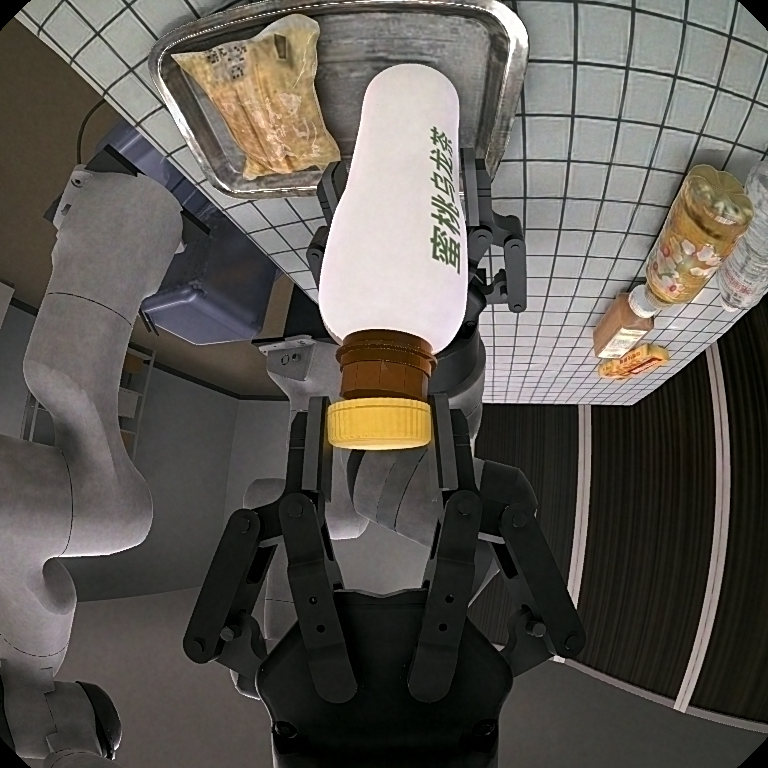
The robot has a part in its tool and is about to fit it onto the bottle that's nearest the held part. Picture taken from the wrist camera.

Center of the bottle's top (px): [382, 399]
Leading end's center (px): [379, 409]
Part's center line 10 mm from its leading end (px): [379, 435]
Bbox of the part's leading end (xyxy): [327, 397, 430, 418]
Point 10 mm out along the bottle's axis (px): [379, 425]
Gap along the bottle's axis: 4.0 mm
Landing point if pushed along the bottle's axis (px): [380, 399]
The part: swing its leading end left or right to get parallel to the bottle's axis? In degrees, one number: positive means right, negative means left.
6.4
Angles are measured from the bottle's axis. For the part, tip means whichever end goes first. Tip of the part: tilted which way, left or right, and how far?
6.4° to the left
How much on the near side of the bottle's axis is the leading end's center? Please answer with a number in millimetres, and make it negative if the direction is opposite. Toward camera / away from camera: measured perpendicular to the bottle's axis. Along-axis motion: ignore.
0.1
